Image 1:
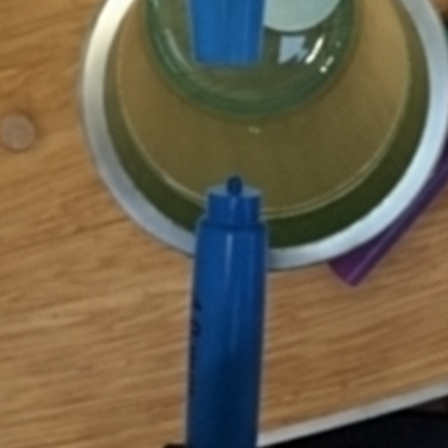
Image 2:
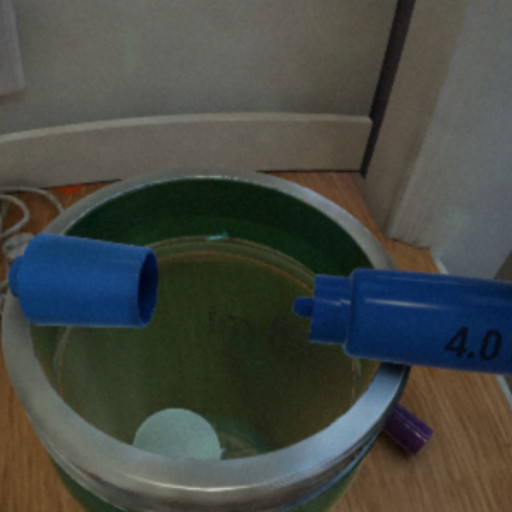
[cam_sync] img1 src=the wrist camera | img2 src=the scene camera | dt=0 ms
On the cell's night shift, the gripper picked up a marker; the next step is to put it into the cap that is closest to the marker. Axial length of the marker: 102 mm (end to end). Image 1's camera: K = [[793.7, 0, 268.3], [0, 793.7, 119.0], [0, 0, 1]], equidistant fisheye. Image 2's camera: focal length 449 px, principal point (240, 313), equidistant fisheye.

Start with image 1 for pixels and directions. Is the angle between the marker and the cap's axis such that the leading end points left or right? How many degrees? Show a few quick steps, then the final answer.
Leading end at (235, 174)
50 mm back along its center line: (224, 378)
If it were straight, that would be at (237, 372)
The difference has a component of 12.7 px left
At about 4.15 px/mm, that's 12.7 / 4.15 = 3.1 mm
Its back end leans asin(3.1 / 50) = 4° that way, so its leading end points right
=> Right, 4 deg
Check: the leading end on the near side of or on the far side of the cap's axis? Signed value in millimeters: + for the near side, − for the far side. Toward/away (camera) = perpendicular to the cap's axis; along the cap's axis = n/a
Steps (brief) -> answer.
Image 1: leading end at (235, 174), cap at (227, 60)
Image 2: leading end at (292, 305), cap at (148, 288)
Let g be the gap along the axis, d the offset away from image 1's camera, and s the offset to the right in image 1
s ≈ 1.7 mm
In image 1 it looks 25.4 mm out along the axis: 0.99 g - 0.12 d = 25.4
In image 2 it looks 0.7 mm across the axis (down is positive): 0.66 d - 0.76 s = 0.7
Solving: g = 26.0 mm, d = 3.0 mm
=> -3.0
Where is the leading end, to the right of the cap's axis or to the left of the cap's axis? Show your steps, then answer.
Leading end at (235, 174), cap at (227, 60)
Gap along the axis ≈ 26.0 mm
Pushed straight in, it lands at (234, 58)
Its miss has a component of 7.9 px right
Scale that way ≈ 4.66 px/mm
Offset = 7.9 / 4.66 = 1.7 mm
=> Right
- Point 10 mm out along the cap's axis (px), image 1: (227, 106)
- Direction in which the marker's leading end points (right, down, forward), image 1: [0.06, -0.99, -0.12]
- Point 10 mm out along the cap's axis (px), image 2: (202, 293)
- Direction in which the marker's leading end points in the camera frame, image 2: [-0.98, -0.10, 0.15]
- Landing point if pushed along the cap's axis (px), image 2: (152, 292)
